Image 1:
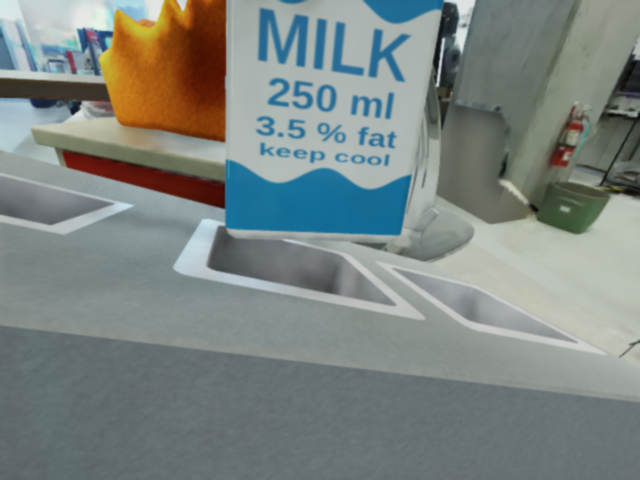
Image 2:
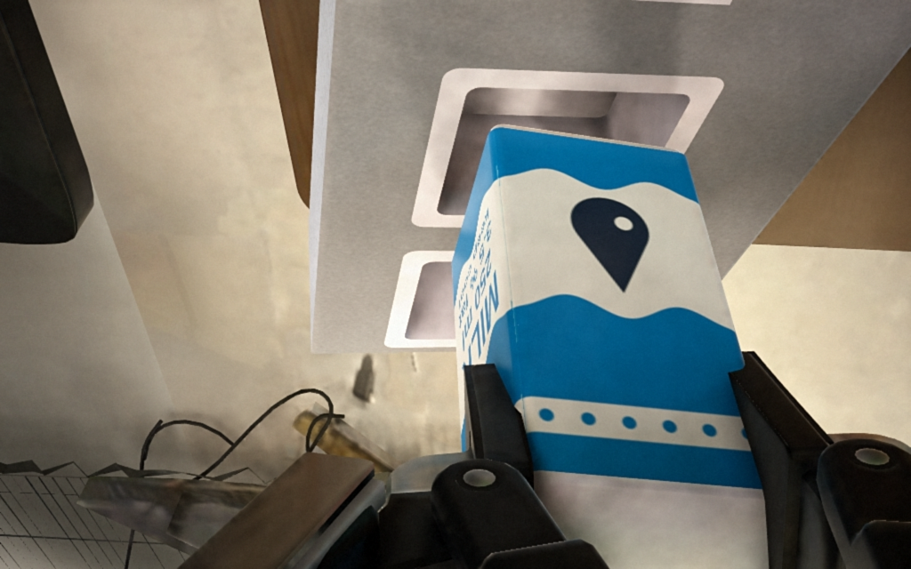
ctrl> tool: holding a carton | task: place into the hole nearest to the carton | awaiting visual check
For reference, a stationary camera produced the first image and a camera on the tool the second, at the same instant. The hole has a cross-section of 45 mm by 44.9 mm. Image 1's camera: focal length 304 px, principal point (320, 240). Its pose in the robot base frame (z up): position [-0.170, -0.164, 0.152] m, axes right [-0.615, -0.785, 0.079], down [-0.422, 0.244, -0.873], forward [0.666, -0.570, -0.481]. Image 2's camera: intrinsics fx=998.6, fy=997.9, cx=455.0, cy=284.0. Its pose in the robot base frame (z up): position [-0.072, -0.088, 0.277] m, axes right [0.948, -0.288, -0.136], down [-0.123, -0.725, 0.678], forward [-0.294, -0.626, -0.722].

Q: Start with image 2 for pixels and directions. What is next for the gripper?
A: Swing the carton's rear end 14° away from the camera, pivoting on its leading end. Twist it 3° counterclockwise, as seen from its rear end. Then slide it straight in.

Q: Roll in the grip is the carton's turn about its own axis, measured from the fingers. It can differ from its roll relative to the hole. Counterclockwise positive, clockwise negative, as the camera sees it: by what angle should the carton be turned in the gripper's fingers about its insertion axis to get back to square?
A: 12°

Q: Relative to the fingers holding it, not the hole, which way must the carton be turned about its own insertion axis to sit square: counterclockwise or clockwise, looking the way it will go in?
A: Counterclockwise
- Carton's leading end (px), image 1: (305, 221)
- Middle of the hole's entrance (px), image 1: (294, 259)
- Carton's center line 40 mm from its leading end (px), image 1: (320, 57)
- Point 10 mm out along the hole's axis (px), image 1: (305, 225)
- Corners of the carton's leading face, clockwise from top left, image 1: (238, 202), (353, 209), (400, 246), (225, 240)
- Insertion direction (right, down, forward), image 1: [-0.30, 0.94, 0.16]
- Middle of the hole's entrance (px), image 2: (555, 159)
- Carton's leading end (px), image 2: (561, 204)
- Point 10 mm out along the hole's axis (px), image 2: (562, 199)
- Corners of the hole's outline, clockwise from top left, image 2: (468, 86), (695, 94), (625, 217), (435, 215)
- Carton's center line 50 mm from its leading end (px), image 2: (593, 407)
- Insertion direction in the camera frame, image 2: [-0.09, -0.88, 0.47]
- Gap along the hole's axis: 11.4 mm
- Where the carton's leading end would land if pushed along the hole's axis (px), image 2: (554, 158)
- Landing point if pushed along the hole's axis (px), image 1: (294, 259)

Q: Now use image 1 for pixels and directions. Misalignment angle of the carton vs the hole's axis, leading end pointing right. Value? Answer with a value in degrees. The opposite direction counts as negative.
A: 12

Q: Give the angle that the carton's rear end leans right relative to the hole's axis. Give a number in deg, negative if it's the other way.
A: -12
